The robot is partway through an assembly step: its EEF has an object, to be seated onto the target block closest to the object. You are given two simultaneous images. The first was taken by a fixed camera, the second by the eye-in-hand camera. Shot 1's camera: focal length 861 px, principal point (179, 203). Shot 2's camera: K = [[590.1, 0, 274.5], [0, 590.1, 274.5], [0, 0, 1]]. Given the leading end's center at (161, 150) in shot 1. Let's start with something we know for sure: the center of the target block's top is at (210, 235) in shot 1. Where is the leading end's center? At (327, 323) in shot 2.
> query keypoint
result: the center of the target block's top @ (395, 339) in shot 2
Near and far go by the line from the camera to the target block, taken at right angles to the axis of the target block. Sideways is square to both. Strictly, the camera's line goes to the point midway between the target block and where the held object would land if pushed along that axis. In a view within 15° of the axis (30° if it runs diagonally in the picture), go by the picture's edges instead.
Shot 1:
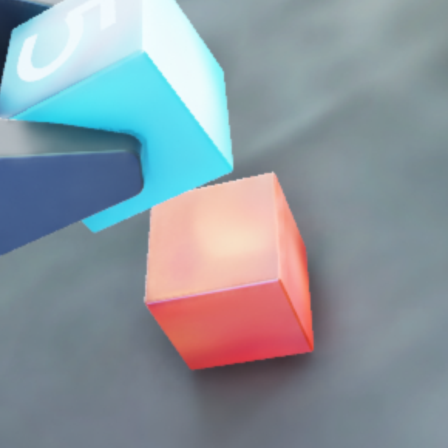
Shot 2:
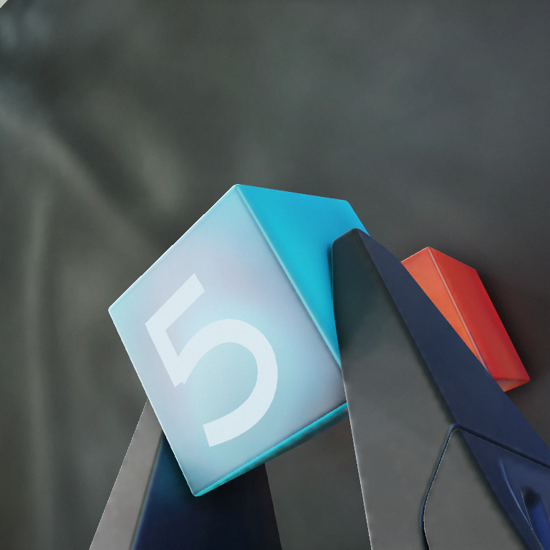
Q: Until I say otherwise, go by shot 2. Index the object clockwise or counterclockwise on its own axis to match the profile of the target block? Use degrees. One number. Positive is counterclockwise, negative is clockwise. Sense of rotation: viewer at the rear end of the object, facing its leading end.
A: -5.4
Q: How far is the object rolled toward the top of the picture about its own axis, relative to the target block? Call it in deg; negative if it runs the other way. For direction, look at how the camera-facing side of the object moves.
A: 5.4
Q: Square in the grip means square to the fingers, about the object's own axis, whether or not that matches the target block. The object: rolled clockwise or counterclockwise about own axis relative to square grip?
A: counterclockwise
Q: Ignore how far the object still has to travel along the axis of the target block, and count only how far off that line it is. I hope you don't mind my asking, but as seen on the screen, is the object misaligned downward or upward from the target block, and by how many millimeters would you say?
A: Upward, 0.8 mm
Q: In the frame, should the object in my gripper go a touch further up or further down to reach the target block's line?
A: down
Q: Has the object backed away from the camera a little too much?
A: No
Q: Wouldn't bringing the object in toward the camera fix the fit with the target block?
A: No
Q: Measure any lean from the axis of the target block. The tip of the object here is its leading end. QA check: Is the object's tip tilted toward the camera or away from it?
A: The tip is tilted 3.7° away from the camera.
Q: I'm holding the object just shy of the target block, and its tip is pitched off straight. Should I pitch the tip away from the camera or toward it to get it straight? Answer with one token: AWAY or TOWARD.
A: TOWARD
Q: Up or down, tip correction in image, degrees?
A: Down 10.8°
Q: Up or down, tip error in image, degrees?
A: Up 10.8°
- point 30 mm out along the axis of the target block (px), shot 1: (162, 143)
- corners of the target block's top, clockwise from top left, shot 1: (150, 196), (275, 169), (281, 280), (142, 304)
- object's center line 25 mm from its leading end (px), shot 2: (236, 341)
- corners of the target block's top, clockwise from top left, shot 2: (316, 307), (429, 243), (493, 379), (362, 434)
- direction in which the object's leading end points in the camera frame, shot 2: [0.56, -0.03, 0.82]
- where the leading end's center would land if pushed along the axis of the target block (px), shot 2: (402, 337)
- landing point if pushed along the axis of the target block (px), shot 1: (210, 241)
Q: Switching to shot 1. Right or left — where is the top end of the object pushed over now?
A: It is pushed over to the left.
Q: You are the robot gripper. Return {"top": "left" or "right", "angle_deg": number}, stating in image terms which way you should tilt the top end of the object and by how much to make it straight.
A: {"top": "right", "angle_deg": 9.0}
